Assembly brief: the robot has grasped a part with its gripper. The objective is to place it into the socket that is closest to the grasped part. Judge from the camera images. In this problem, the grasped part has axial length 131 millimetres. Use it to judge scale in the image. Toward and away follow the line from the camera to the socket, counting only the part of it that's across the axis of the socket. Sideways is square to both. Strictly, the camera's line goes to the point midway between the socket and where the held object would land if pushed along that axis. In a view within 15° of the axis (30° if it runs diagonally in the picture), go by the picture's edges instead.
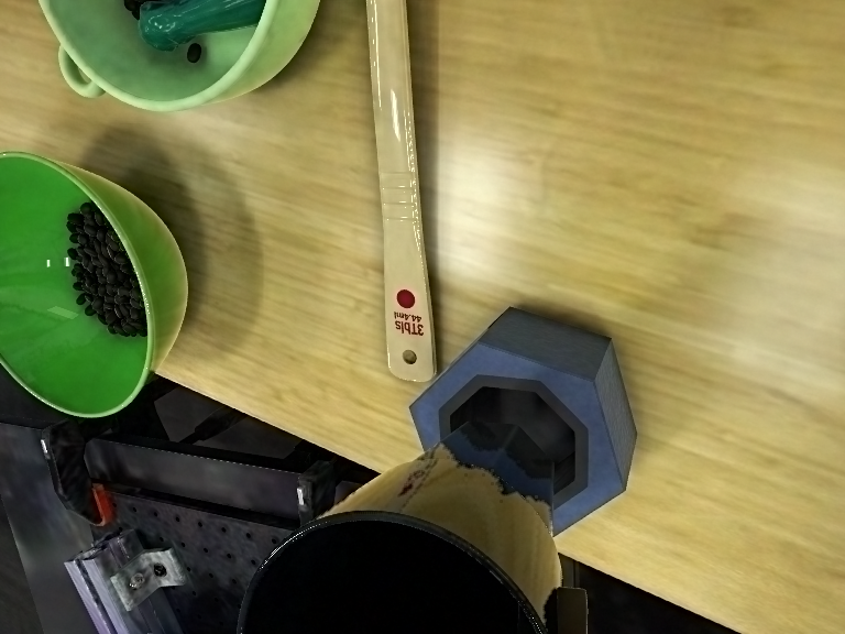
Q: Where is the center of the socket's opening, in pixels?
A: (510, 447)
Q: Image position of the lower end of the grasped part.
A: (492, 481)
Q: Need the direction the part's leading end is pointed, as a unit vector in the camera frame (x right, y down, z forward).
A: [0.29, -0.08, 0.95]
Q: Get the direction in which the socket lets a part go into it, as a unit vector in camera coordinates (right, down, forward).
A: [0.40, -0.31, 0.86]
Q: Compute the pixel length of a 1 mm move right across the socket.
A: 2.2
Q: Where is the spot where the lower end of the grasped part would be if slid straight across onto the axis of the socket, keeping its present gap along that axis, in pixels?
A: (491, 481)
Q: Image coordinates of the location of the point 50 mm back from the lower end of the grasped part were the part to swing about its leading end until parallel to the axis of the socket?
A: (449, 558)
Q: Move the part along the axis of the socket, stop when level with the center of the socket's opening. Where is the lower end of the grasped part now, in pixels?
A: (511, 447)
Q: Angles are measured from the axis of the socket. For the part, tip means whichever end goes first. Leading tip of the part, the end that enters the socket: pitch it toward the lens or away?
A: Toward the lens
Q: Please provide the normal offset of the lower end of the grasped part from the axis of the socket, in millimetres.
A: 0.6 mm
